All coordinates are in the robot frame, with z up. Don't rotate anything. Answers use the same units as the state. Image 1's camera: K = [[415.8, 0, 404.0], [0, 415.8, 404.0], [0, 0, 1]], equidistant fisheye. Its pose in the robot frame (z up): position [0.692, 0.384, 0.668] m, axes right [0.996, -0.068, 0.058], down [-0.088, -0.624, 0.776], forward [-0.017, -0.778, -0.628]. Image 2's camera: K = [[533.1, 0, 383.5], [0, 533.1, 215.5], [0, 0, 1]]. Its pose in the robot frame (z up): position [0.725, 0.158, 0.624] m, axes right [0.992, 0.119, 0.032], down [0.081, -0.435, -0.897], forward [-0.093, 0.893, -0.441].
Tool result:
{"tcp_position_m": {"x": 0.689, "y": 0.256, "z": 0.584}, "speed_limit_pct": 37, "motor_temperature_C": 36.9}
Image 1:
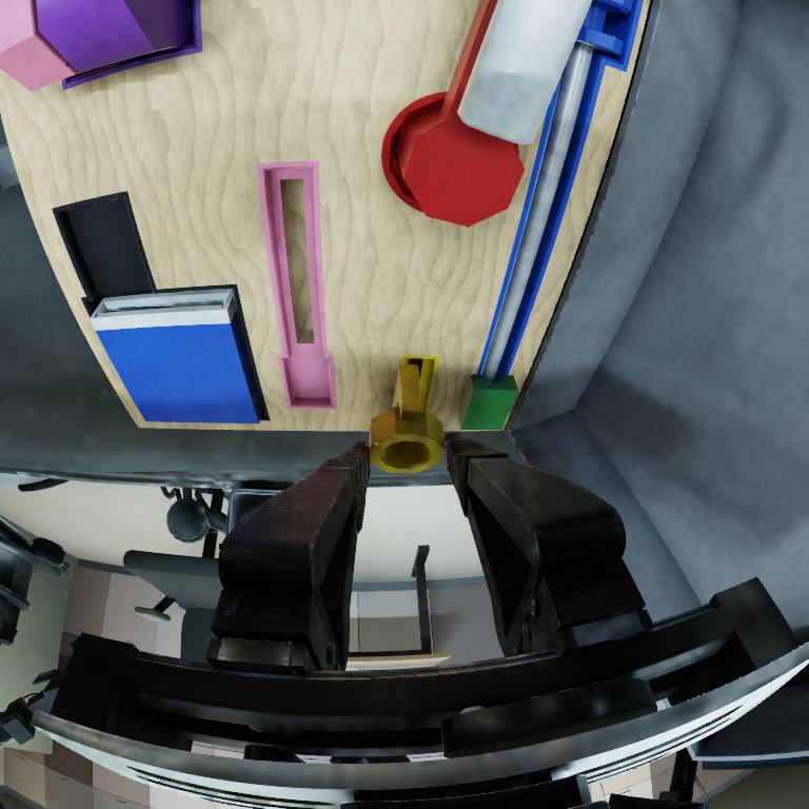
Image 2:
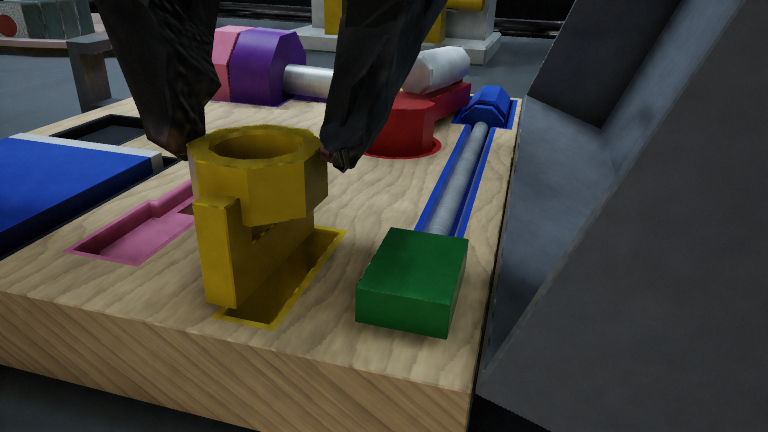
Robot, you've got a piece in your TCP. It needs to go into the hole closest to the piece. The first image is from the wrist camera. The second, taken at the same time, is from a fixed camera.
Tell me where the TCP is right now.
{"x": 0.689, "y": 0.256, "z": 0.584}

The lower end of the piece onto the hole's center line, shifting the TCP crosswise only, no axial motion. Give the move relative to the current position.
{"x": 0.005, "y": 0.000, "z": 0.000}
